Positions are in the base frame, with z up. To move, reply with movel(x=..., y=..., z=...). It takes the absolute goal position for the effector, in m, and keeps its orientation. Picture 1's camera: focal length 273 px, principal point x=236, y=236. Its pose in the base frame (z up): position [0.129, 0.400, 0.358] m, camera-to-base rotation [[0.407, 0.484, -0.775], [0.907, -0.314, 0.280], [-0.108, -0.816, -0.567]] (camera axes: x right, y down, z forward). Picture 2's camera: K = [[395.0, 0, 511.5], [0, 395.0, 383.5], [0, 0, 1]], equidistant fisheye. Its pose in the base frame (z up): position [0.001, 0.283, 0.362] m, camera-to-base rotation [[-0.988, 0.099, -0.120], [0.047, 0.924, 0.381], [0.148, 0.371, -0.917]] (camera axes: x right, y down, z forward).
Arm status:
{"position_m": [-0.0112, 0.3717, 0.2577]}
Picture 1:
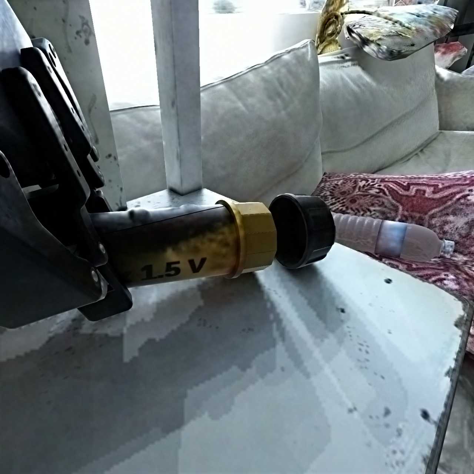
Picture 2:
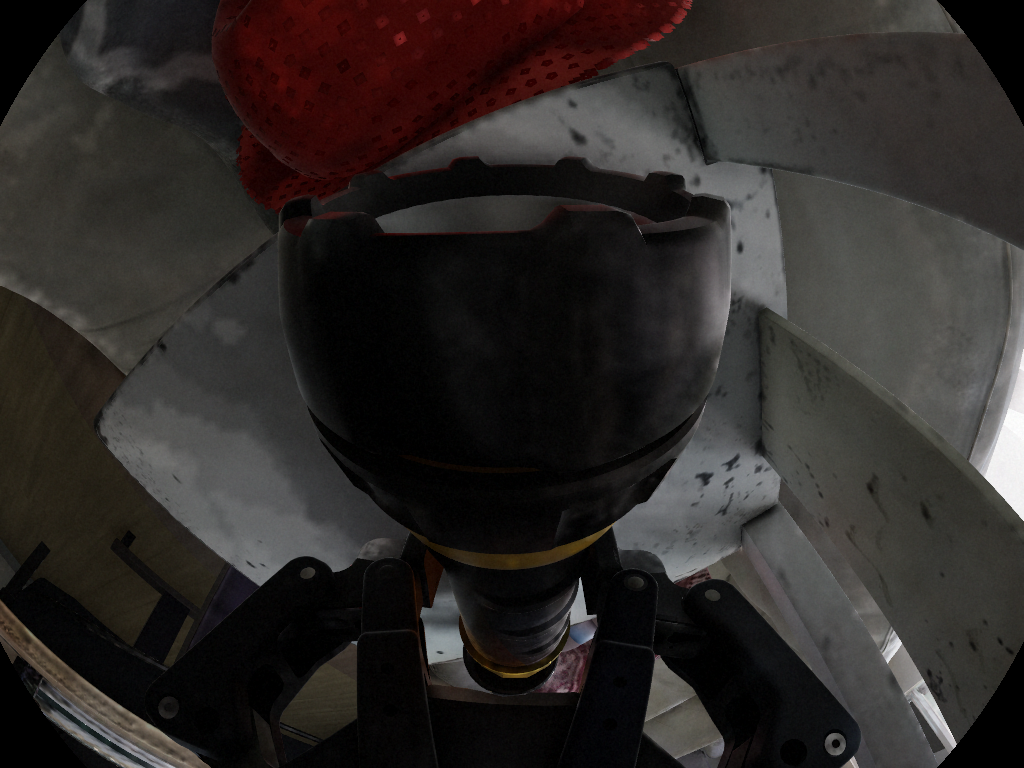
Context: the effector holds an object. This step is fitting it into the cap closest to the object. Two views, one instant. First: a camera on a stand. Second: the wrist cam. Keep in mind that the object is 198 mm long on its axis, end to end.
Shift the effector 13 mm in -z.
movel(x=-0.0112, y=0.3717, z=0.2447)
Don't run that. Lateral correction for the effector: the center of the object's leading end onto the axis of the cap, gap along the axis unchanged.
movel(x=-0.0085, y=0.3720, z=0.2593)
